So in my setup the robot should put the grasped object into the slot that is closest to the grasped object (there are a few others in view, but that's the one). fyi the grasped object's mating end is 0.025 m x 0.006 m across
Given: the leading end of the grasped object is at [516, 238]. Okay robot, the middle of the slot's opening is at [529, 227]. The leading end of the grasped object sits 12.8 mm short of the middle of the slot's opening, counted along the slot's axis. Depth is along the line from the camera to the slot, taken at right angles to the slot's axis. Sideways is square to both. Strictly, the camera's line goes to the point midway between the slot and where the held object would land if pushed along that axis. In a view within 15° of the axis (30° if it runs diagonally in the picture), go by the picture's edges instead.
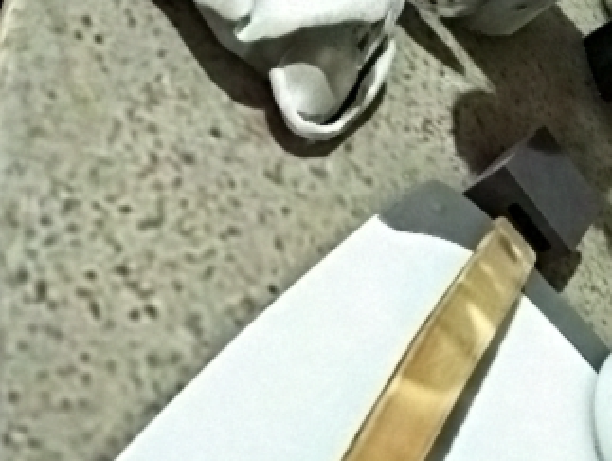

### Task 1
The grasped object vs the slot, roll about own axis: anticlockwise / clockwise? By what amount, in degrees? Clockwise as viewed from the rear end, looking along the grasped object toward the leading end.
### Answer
2 degrees anticlockwise

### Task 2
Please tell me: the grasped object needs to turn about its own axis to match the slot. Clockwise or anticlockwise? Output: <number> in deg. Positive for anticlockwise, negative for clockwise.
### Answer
-2

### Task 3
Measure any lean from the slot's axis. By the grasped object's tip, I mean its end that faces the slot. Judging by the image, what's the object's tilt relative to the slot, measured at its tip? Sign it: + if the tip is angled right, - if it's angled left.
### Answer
-3°

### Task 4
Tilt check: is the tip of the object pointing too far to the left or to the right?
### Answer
left

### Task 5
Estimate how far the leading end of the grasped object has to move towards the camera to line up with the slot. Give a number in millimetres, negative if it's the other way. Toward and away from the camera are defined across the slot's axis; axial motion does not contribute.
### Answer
-1.4

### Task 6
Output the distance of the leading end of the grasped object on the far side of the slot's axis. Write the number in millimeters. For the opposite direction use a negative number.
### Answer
-1.4

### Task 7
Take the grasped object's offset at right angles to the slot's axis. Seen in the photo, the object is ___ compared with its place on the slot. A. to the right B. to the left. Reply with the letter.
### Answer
B

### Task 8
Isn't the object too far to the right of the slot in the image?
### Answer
No

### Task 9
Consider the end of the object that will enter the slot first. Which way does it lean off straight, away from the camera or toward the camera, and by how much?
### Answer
Away from the camera, 15°

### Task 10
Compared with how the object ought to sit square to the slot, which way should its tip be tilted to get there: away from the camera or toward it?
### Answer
Toward it

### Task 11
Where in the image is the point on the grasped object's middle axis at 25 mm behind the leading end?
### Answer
[502, 261]

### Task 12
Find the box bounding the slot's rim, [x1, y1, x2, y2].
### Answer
[505, 201, 552, 253]

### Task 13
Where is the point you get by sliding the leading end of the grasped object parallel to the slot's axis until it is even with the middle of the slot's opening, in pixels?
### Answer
[527, 223]
